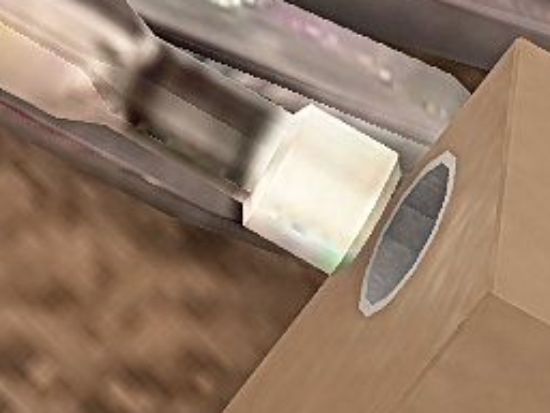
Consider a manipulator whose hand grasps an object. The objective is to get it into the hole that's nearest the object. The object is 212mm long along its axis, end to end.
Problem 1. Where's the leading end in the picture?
[374, 219]
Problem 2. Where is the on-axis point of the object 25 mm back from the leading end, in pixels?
[222, 133]
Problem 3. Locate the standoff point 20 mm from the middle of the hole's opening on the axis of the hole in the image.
[286, 167]
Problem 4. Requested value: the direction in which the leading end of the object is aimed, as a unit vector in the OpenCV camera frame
[0.87, 0.49, 0.08]
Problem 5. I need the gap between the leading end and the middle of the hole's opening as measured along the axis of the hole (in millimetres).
2
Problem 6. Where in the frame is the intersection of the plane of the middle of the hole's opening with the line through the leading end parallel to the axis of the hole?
[387, 226]
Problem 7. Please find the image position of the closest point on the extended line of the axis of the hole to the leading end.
[394, 226]
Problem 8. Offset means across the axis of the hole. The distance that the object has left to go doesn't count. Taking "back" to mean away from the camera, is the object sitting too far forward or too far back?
too far back
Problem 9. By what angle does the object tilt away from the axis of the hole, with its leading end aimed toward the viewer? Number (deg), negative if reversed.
+11
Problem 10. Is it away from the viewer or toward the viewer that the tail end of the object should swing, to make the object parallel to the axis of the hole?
Toward
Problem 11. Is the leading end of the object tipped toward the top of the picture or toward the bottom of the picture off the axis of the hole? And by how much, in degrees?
1 degree down
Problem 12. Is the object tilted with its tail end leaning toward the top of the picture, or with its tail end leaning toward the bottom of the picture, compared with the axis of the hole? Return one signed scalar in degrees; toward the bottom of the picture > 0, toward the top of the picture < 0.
-1
